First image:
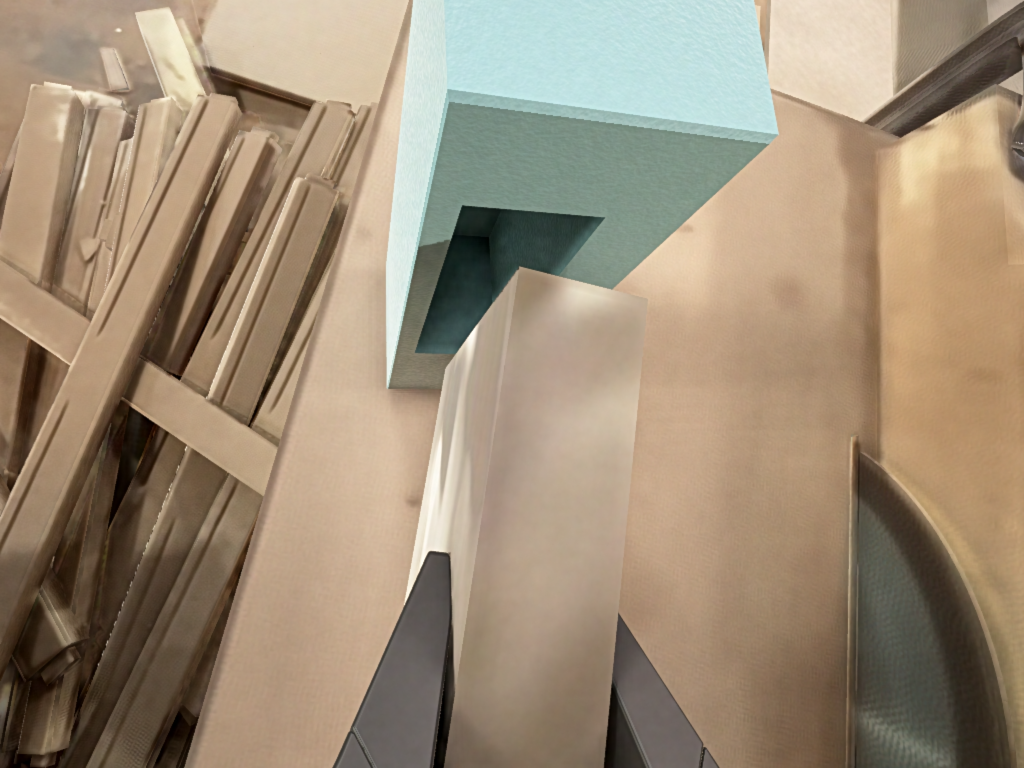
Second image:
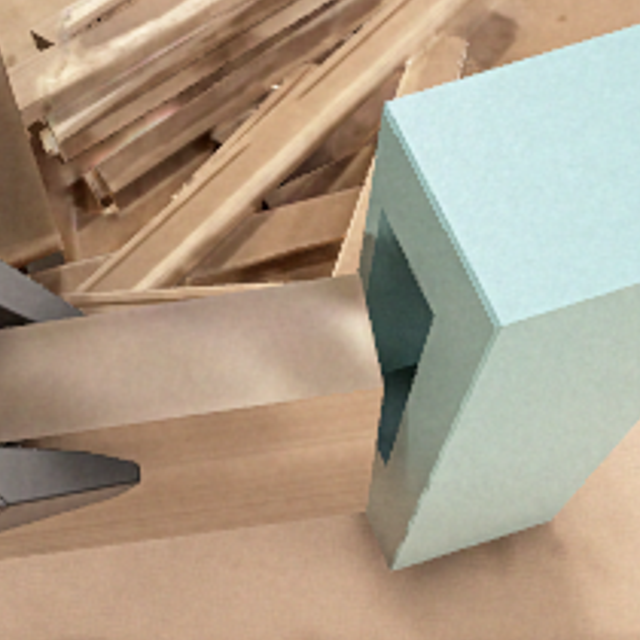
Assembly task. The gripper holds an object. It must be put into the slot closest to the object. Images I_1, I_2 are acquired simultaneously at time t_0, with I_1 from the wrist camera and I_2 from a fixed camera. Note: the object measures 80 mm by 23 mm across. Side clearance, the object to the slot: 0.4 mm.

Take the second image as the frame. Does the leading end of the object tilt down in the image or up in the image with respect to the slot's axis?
Down
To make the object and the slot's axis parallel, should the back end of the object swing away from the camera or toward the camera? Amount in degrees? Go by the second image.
7° toward
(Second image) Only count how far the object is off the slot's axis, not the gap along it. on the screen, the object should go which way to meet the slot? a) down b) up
b
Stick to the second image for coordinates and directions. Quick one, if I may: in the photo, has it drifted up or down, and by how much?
Down, 9 mm
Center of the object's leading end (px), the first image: [519, 342]
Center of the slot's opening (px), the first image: [483, 303]
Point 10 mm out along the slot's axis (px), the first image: [486, 346]
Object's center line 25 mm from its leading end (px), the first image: [504, 449]
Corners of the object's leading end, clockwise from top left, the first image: [519, 266], [648, 298], [519, 383], [445, 368]
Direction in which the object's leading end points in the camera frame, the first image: [0.14, -0.96, 0.22]
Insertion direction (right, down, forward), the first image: [-0.06, -0.97, 0.22]
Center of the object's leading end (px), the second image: [363, 409]
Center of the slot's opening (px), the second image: [384, 356]
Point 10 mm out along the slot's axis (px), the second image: [340, 369]
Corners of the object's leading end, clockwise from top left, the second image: [359, 272], [383, 387], [366, 511], [349, 424]
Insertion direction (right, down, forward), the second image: [0.95, -0.30, 0.02]
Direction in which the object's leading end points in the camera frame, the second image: [0.98, -0.15, -0.11]
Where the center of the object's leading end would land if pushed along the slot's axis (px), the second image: [398, 398]
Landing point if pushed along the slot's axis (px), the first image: [517, 310]
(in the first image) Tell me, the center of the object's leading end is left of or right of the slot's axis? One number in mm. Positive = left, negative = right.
-8
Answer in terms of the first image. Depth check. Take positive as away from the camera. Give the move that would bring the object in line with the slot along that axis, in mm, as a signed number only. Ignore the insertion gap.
-6
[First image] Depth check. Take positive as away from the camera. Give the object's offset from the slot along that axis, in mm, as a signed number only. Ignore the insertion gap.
+6
